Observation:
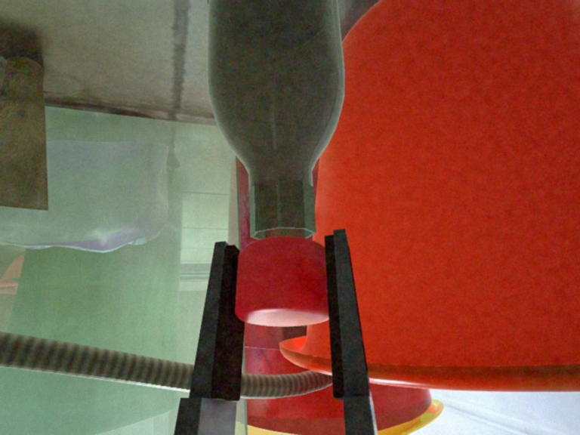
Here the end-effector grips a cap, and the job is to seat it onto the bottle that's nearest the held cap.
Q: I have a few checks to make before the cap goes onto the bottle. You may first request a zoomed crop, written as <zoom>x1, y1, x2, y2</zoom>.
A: <zoom>170, 160, 370, 360</zoom>
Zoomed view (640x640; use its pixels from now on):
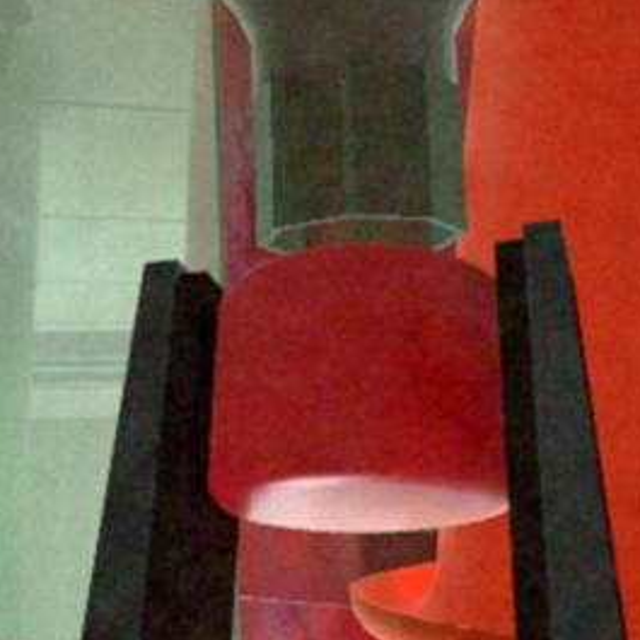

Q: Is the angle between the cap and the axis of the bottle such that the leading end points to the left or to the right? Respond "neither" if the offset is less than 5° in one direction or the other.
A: neither

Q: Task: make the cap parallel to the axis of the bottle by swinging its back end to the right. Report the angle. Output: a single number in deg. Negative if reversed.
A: 2

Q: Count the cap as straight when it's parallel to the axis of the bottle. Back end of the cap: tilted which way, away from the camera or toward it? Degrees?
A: Toward the camera, 11°

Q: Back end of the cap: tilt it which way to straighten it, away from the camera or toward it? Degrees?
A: Away from the camera, 11°

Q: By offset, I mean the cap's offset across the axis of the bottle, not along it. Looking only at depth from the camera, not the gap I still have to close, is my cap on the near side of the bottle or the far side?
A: It's on the near side.

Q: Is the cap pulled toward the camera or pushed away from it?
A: pulled
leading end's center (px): [366, 294]
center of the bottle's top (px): [361, 239]
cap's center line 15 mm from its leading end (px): [367, 431]
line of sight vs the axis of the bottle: 77°
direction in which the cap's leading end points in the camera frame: [-0.01, -0.89, 0.45]
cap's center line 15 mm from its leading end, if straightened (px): [373, 436]
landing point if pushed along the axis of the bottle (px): [363, 209]
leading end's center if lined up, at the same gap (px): [365, 315]
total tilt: 11°
